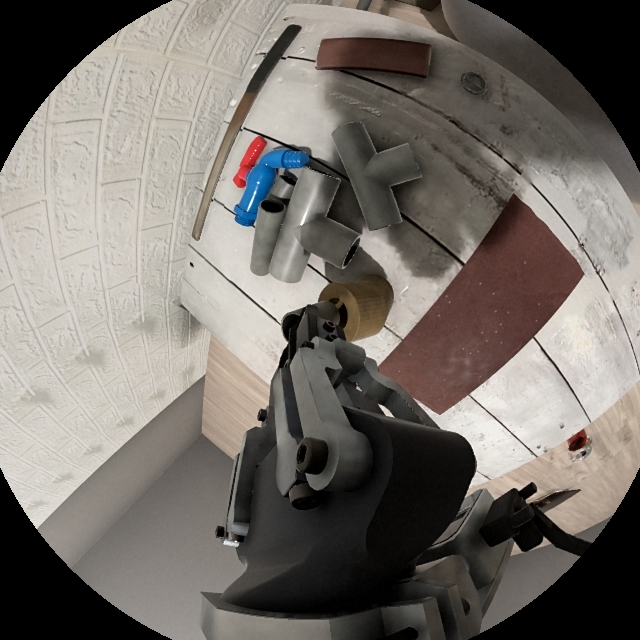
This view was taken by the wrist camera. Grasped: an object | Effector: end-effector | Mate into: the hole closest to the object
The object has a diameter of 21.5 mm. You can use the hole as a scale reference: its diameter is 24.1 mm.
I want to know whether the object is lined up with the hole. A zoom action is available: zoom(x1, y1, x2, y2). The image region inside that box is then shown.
zoom(280, 260, 380, 360)
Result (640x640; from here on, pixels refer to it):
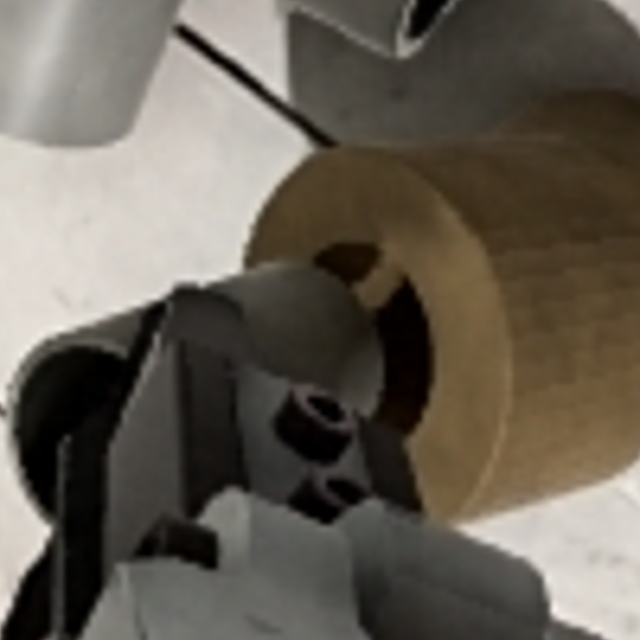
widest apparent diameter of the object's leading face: 195 px
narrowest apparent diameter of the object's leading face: 166 px
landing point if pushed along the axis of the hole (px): (342, 348)
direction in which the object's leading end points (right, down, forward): [0.50, -0.23, 0.84]
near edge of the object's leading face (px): (380, 336)
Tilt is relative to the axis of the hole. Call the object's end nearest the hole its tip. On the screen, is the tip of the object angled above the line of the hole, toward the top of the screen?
Yes
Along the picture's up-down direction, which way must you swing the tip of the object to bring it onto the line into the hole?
Downward
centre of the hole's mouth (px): (358, 347)
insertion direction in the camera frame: [0.78, -0.15, 0.60]
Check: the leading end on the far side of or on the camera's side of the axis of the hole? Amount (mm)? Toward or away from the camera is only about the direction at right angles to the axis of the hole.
2.7 mm to the far side
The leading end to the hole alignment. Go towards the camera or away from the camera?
towards
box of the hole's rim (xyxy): [289, 240, 434, 454]
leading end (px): (296, 356)
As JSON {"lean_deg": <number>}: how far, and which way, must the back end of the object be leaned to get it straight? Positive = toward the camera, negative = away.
{"lean_deg": -20}
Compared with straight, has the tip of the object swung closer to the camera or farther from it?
farther
